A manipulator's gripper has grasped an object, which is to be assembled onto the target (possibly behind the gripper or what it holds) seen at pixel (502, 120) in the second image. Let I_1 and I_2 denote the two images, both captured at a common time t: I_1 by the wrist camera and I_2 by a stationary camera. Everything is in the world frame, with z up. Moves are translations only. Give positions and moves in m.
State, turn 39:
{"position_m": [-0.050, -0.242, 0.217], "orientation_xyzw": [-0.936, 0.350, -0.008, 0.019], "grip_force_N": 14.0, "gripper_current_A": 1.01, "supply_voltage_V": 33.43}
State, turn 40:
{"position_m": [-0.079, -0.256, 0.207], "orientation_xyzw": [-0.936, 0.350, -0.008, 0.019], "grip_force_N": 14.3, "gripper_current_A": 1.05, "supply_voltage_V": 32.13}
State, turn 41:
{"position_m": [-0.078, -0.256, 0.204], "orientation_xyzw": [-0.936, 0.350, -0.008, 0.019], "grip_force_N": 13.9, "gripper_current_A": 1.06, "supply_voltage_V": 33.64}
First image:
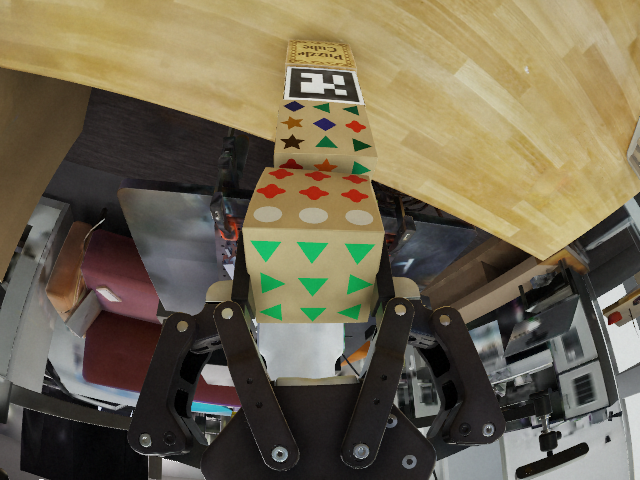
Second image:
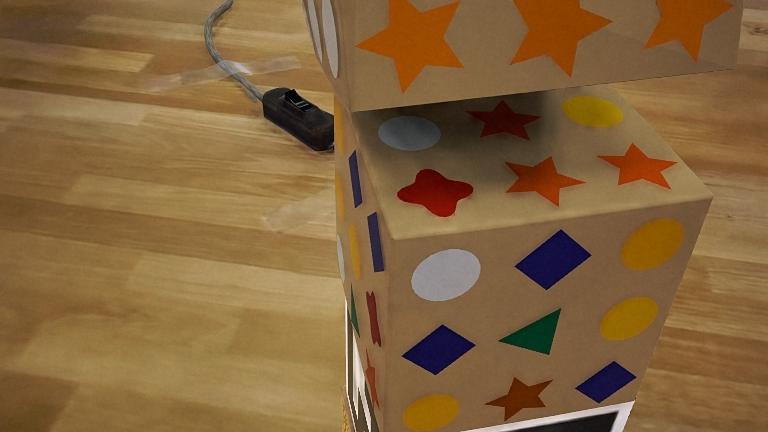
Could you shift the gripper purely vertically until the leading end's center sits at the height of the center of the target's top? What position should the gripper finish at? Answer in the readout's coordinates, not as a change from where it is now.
[-0.078, -0.256, 0.189]
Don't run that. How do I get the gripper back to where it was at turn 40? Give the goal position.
[-0.079, -0.256, 0.207]
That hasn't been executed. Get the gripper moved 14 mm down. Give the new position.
[-0.078, -0.256, 0.190]
